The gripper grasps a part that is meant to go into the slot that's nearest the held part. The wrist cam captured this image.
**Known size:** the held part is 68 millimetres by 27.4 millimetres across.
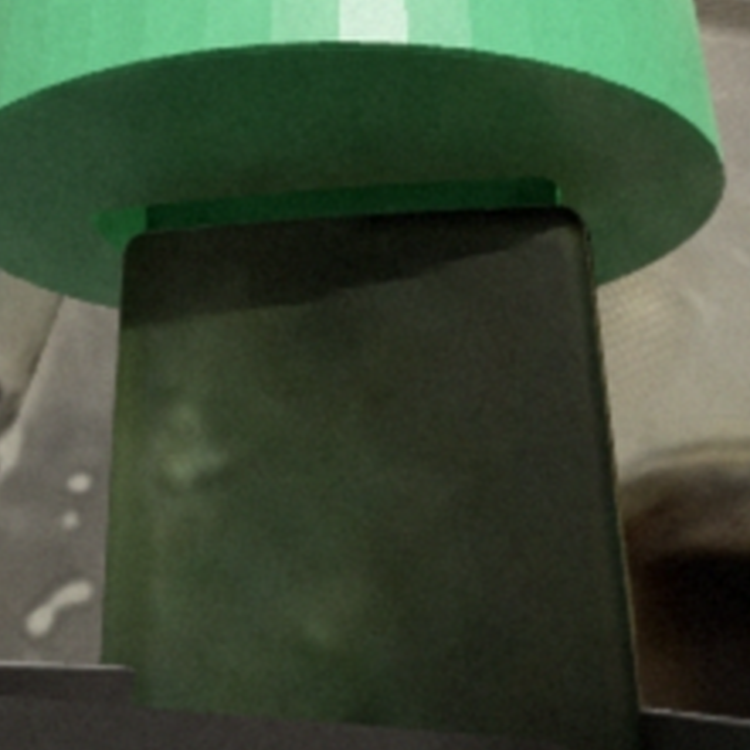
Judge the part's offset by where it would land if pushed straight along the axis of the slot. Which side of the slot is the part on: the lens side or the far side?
the lens side
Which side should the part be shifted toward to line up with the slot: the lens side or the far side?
the far side
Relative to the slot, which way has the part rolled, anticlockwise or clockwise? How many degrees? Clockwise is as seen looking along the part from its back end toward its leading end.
1 degree clockwise
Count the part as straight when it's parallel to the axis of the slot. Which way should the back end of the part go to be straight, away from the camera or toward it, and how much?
Toward the camera, 4 degrees.
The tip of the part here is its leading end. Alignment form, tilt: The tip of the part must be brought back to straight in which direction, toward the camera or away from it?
The tip must be brought back 4° away from the camera.
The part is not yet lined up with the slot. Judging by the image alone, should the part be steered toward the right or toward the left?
Toward the left
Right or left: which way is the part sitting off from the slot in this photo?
right
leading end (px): (357,232)
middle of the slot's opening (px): (329,226)
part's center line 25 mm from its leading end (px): (362,405)
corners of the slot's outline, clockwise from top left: (75,208), (559,169), (562,243), (141,273)
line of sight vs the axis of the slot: 70 degrees
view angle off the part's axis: 75 degrees
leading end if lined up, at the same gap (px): (330,255)
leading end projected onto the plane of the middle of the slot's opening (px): (356,202)
